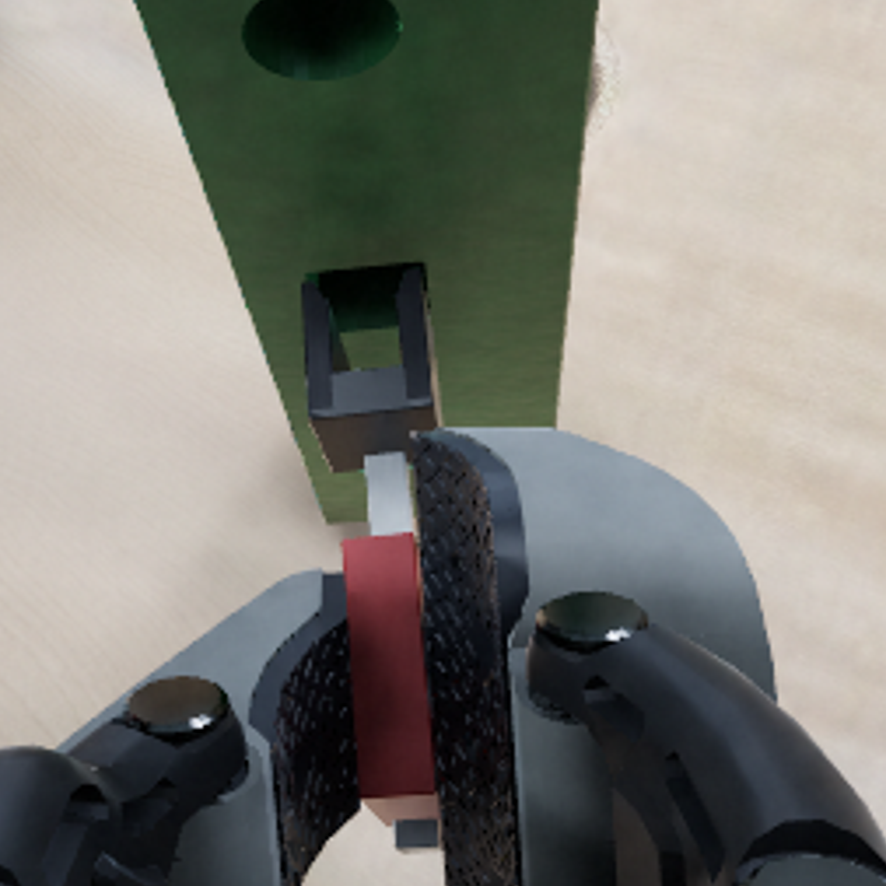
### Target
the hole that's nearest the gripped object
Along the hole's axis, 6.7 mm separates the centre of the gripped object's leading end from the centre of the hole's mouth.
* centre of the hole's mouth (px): (370, 299)
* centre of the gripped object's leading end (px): (369, 306)
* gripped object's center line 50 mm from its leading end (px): (401, 700)
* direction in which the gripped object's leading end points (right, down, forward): [-0.04, -0.87, 0.49]
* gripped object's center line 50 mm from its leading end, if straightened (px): (398, 701)
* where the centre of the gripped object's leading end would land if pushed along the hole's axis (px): (365, 262)
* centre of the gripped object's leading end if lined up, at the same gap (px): (373, 342)
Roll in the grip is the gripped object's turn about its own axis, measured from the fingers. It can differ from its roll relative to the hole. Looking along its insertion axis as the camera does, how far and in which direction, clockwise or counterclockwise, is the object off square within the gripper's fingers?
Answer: It's 5° counterclockwise off square in the fingers.
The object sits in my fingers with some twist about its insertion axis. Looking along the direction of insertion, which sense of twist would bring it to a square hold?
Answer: Clockwise
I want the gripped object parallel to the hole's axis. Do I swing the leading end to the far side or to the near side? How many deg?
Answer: near side, 1 degree
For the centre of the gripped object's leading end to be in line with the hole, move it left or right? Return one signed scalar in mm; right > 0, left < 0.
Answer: +0.3
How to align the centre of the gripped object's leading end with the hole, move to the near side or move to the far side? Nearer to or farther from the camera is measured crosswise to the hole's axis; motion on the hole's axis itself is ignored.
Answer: far side
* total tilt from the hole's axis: 1 degree
